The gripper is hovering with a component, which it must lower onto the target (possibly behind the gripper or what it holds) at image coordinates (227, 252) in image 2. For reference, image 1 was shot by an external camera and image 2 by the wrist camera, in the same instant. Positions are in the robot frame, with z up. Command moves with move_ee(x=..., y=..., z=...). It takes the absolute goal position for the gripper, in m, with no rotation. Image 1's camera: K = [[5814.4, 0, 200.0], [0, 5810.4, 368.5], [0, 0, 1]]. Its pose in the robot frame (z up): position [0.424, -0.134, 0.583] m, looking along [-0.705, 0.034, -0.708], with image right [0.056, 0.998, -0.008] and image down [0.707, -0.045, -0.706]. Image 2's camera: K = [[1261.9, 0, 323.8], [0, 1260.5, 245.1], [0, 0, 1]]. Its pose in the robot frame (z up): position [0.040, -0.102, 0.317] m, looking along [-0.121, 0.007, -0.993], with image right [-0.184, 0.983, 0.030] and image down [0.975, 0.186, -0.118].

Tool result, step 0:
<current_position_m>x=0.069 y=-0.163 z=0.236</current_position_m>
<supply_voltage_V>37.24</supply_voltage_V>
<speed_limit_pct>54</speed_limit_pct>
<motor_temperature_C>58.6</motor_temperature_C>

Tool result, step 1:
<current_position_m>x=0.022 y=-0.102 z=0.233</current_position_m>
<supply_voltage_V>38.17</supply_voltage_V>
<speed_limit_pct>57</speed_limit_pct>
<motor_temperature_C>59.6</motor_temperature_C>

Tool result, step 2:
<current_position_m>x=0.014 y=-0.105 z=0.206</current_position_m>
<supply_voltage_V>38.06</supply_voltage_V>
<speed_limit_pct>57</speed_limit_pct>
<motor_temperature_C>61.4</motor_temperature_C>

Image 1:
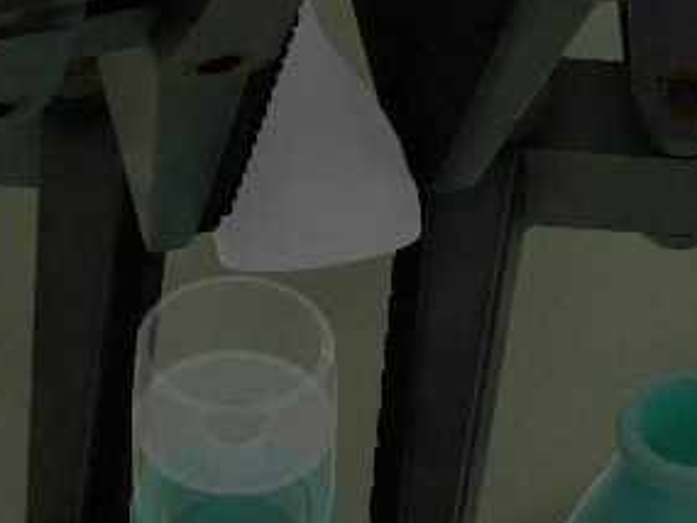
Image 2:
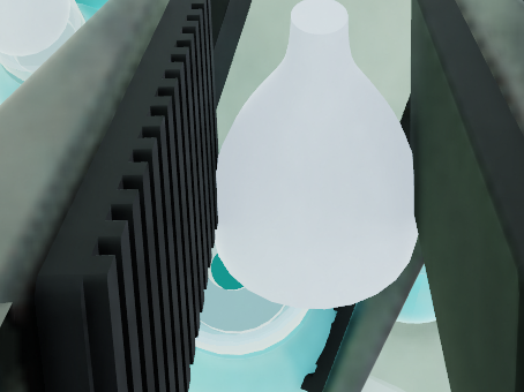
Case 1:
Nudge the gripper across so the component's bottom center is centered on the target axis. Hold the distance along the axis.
move_ee(x=0.017, y=-0.113, z=0.206)
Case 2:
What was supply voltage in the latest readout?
38.06 V
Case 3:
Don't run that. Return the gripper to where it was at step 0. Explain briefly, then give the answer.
Now at x=0.014 y=-0.105 z=0.206
Move by x=0.055 y=-0.058 z=0.030
x: 0.014 + 0.055 = 0.069
y: -0.105 - 0.058 = -0.163
z: 0.206 + 0.030 = 0.236
Answer: move_ee(x=0.069, y=-0.163, z=0.236)
